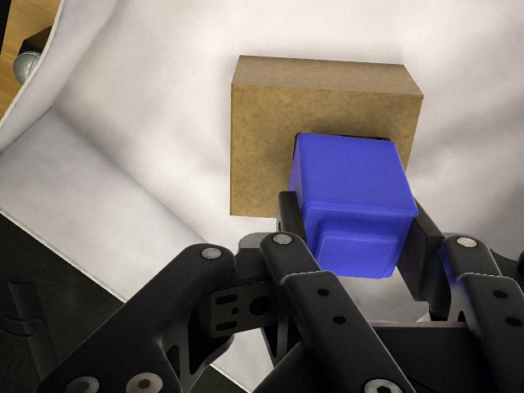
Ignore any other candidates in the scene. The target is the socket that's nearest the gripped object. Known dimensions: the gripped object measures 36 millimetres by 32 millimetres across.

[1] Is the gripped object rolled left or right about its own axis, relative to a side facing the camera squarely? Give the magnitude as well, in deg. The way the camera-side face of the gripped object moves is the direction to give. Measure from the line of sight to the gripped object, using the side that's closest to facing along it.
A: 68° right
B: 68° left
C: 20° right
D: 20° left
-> C
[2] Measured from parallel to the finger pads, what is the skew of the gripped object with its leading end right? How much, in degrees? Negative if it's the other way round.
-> 1
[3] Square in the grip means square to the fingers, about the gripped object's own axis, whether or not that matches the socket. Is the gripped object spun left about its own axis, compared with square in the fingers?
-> no
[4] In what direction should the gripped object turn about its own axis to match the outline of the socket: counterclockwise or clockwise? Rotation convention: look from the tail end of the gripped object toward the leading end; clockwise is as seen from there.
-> counterclockwise
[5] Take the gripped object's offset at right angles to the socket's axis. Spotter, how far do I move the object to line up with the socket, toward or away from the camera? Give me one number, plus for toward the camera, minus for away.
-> -4.2 mm
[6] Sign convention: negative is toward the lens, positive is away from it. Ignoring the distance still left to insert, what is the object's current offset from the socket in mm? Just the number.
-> -4.2
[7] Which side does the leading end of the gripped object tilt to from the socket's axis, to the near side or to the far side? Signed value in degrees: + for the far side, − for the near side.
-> -9
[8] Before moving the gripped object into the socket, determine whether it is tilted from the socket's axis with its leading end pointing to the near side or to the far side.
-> near side
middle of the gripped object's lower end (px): (338, 169)
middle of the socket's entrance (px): (338, 172)
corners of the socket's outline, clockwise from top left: (295, 132), (392, 137), (377, 209), (288, 204)
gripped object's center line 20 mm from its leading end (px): (344, 204)
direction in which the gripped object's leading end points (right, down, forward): [0.01, -0.66, 0.76]
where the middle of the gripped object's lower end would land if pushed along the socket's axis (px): (337, 163)
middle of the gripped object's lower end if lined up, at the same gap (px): (339, 178)
